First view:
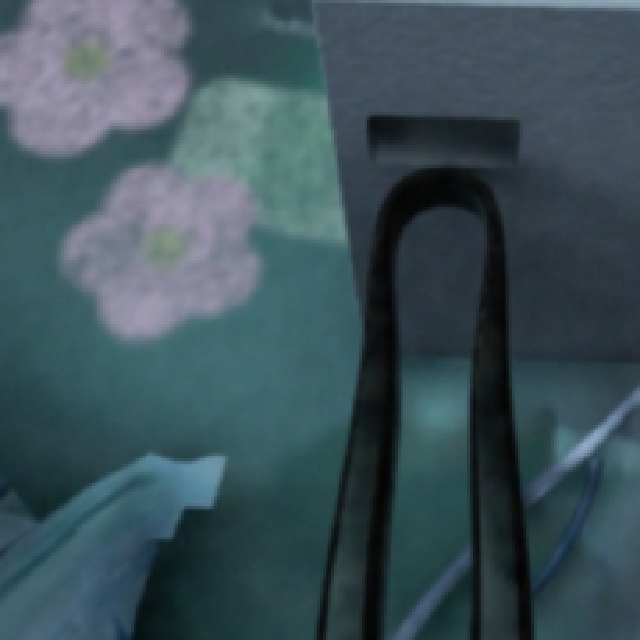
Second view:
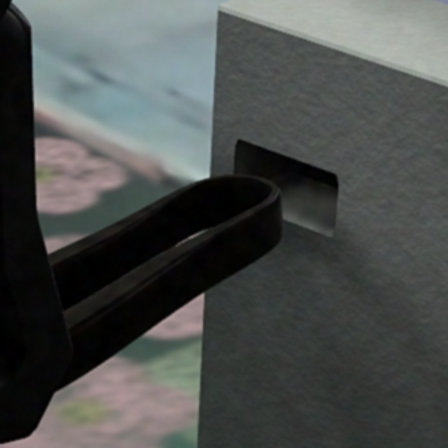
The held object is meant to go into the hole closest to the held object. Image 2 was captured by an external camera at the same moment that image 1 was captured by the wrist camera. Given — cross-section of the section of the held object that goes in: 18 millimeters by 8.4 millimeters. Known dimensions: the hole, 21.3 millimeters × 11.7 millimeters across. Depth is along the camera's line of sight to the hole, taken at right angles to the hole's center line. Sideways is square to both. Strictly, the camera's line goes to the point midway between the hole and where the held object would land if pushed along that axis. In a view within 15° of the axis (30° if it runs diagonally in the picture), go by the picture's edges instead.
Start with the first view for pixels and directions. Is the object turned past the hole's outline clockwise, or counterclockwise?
counterclockwise

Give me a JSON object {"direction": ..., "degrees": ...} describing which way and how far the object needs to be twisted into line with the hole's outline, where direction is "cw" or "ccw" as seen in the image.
{"direction": "cw", "degrees": 7}
